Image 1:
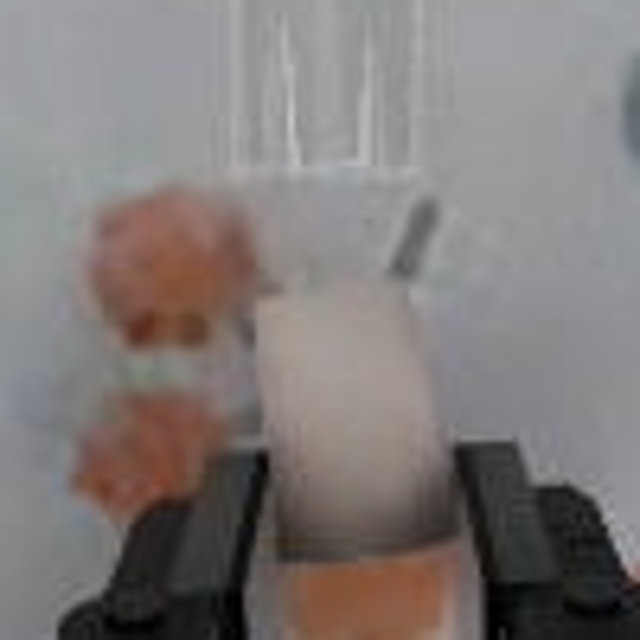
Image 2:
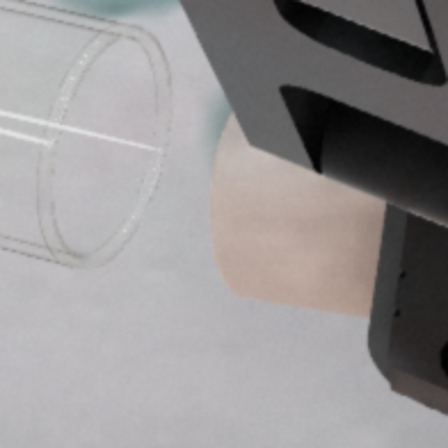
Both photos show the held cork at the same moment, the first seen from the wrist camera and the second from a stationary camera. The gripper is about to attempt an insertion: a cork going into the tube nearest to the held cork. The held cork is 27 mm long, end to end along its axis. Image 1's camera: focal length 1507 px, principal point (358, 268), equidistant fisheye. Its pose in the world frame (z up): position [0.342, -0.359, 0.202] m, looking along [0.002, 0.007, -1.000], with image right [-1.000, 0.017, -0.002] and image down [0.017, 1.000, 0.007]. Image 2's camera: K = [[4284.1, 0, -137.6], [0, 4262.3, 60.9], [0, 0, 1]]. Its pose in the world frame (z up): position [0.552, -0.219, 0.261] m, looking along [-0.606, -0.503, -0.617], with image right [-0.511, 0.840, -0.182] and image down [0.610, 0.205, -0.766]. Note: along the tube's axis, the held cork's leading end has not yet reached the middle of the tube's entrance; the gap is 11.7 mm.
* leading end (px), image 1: (328, 290)
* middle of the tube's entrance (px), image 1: (328, 175)
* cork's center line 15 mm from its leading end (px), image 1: (351, 434)
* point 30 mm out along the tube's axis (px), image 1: (333, 468)
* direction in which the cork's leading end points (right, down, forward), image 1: [-0.16, -0.98, 0.07]
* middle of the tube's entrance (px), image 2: (112, 148)
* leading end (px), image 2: (247, 194)
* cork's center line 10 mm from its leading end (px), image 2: (371, 204)
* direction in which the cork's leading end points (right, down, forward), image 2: [-0.89, -0.06, 0.46]
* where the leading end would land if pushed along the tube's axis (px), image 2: (113, 161)
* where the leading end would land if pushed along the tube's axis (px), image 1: (326, 176)
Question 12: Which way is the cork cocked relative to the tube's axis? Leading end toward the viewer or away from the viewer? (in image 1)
away
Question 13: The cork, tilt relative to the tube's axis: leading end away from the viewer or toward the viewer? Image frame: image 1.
away
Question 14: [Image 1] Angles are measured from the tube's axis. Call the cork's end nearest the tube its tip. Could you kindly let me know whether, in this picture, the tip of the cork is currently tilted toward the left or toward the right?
The tip is tilted toward the left.
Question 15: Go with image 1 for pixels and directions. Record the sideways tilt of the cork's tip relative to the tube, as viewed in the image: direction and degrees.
Left, 8°
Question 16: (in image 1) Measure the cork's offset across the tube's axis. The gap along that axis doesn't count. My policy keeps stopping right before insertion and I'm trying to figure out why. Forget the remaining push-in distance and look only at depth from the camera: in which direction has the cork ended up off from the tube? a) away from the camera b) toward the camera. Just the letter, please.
a
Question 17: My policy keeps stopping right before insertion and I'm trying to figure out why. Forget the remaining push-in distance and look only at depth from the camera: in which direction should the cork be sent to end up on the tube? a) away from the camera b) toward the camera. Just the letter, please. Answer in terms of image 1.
b
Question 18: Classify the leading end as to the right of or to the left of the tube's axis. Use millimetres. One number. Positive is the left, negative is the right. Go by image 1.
0.1
